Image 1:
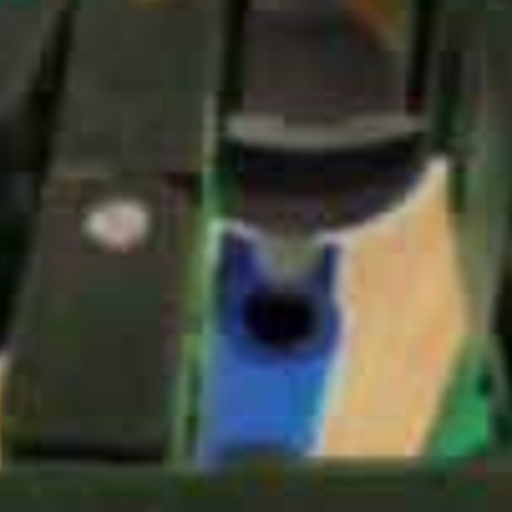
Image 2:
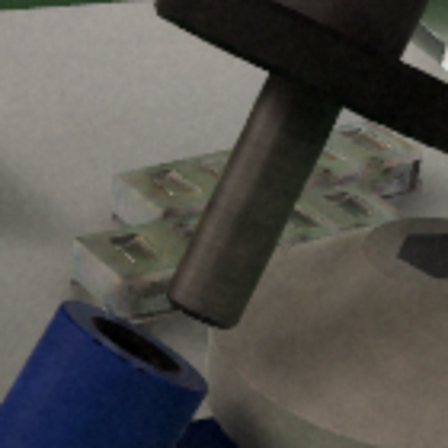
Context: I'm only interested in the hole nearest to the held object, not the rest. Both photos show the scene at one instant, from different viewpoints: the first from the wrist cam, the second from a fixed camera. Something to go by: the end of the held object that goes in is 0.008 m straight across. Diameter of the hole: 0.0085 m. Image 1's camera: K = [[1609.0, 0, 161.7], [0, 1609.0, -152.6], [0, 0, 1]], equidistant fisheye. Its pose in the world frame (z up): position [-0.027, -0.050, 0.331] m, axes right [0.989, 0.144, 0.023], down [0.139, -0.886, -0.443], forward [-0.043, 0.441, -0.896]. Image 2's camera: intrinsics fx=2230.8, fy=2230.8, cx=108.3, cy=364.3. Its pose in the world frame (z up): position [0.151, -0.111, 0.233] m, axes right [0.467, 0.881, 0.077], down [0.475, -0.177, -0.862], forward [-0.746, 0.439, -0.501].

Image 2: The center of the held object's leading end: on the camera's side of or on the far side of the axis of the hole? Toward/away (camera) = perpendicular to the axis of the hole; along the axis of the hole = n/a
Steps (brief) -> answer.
Image 2: leading end at [197, 315], hole at [136, 346]
Image 1: leading end at [285, 262], hole at [277, 317]
Let g be the gap along the axis, d the offset away from image 2's camera, and s the offset to the right in image 2
s ≈ 3.8 mm
In image 2 it looks 5.7 mm out along the axis: 0.98 g + 0.22 d = 5.7
In image 1 it looks -0.7 mm across the axis (right is positive): -0.82 d + 0.57 s = -0.7
Solving: g = 5.0 mm, d = 3.5 mm
Answer: Far side
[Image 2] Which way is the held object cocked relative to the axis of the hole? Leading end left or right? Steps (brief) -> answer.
Leading end at [197, 315]
30 mm back along its center line: [330, 39]
If it were straight, that would be at [352, 51]
The difference has a component of 24.8 px left
At about 10.36 px/mm, that's 24.8 / 10.36 = 2.4 mm
Its tail end leans asin(2.4 / 30) = 5° that way, so its leading end points right
Answer: Right
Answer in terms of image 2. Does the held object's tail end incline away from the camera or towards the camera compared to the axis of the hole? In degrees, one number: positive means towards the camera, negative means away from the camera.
-3
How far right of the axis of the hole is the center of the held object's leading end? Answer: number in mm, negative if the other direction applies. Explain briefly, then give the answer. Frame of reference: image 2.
Leading end at [197, 315], hole at [136, 346]
Gap along the axis ≈ 5.1 mm
Pushed straight in, it lands at [172, 358]
Its miss has a component of 38.1 px right
Scale that way ≈ 10.09 px/mm
Offset = 38.1 / 10.09 = 3.8 mm
Answer: 3.8
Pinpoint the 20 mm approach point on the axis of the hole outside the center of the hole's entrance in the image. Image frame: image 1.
[300, 216]
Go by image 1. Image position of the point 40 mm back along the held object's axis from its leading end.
[300, 38]
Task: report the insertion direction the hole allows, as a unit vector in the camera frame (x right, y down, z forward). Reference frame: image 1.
[-0.09, 0.81, 0.58]
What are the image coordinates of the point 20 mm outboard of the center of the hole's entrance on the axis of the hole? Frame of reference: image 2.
[237, 170]
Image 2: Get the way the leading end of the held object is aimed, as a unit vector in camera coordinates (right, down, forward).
[-0.42, 0.89, 0.18]
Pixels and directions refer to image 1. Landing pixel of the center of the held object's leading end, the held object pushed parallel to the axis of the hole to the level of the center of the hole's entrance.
[279, 287]
